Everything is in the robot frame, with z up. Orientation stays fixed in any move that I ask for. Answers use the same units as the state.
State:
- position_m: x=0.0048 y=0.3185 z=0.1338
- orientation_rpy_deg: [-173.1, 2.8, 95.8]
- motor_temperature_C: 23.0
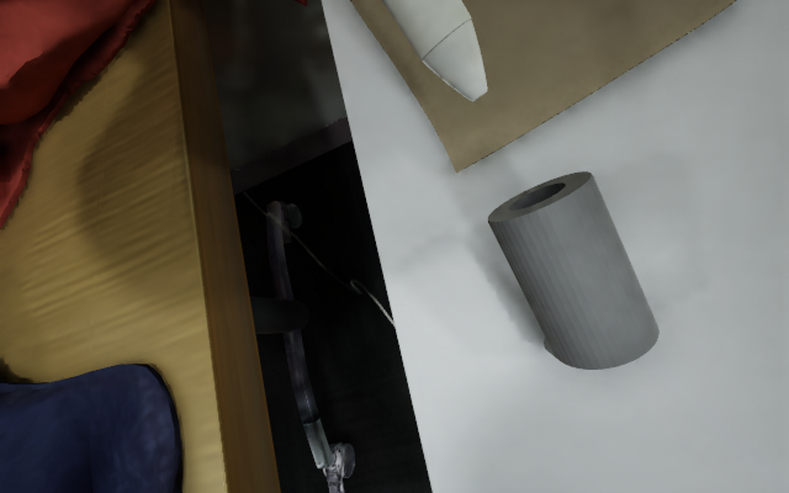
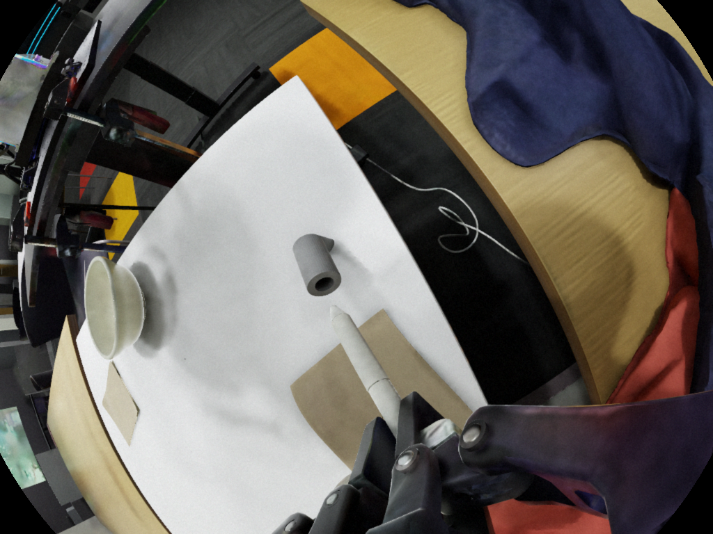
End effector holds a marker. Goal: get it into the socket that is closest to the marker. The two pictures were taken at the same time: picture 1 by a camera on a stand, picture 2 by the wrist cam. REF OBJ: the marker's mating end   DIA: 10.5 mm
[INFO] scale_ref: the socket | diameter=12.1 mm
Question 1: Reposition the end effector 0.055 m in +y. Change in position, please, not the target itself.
x=0.0000 y=0.0550 z=0.0000

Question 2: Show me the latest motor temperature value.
23.0 C
